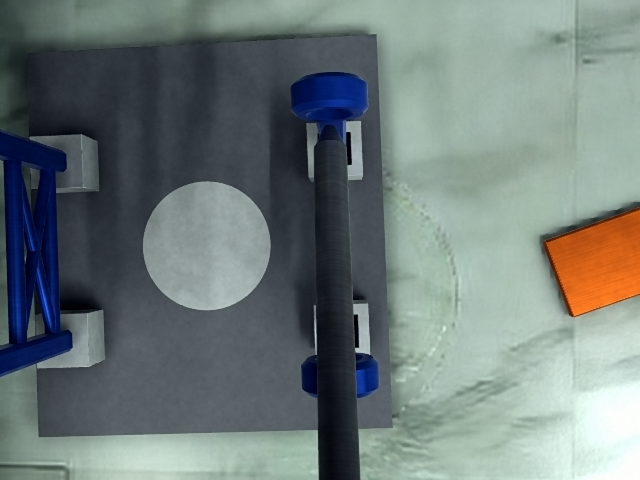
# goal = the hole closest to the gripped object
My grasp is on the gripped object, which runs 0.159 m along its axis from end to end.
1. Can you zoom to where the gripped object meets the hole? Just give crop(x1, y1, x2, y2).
crop(270, 80, 400, 210)
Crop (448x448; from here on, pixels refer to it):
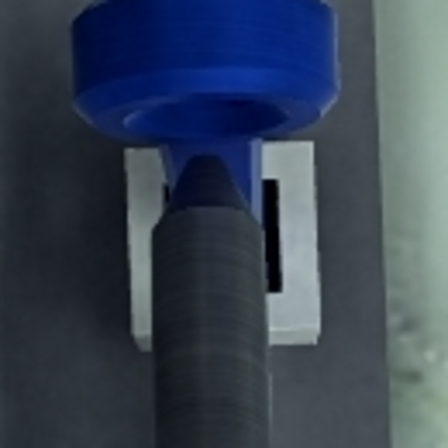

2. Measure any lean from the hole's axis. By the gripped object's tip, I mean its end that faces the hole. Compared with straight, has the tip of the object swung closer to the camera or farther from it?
farther

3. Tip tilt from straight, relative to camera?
23° away from the camera.

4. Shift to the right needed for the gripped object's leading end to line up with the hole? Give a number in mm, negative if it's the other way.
0

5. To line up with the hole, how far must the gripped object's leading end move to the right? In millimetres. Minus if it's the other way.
0

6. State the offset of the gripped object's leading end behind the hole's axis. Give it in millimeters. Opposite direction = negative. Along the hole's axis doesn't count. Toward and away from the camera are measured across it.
3

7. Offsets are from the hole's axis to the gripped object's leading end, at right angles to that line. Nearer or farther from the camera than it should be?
farther
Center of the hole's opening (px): (206,119)
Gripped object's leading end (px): (205,163)
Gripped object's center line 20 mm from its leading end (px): (209,327)
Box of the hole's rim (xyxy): [129, 101, 283, 136]
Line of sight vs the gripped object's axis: 56 deg
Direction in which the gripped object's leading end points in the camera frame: [-0.02, -0.92, 0.40]
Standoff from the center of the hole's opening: 4 mm
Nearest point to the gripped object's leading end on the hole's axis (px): (208,158)
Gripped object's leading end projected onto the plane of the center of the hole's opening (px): (203,125)
